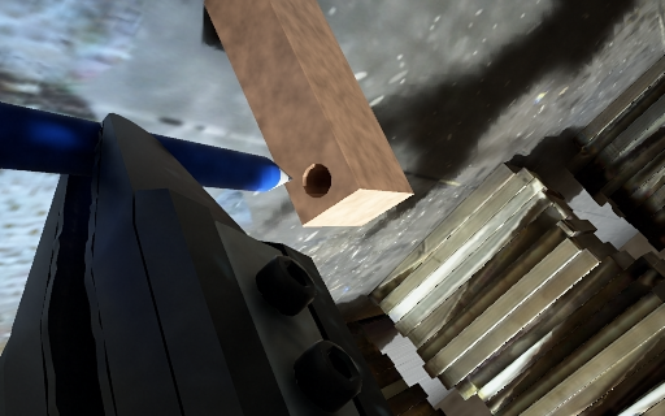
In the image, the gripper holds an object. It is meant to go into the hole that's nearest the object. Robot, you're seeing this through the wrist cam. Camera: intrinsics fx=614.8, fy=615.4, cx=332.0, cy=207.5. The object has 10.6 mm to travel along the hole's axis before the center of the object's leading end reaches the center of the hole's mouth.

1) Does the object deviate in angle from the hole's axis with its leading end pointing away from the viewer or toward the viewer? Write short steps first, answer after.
If it were straight, the object would be seen about 35° from end-on
It's seen about 25° from end-on
Its back end leans 35 - 25 = 10° toward the viewer, so its leading end points away from the viewer
Final answer: Away
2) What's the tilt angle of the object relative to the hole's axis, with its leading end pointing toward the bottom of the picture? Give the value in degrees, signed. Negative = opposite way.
1
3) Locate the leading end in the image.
(291, 178)
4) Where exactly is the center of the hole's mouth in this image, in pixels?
(316, 180)
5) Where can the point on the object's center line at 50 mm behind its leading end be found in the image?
(157, 158)
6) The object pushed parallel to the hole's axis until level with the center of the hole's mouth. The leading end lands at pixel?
(316, 181)
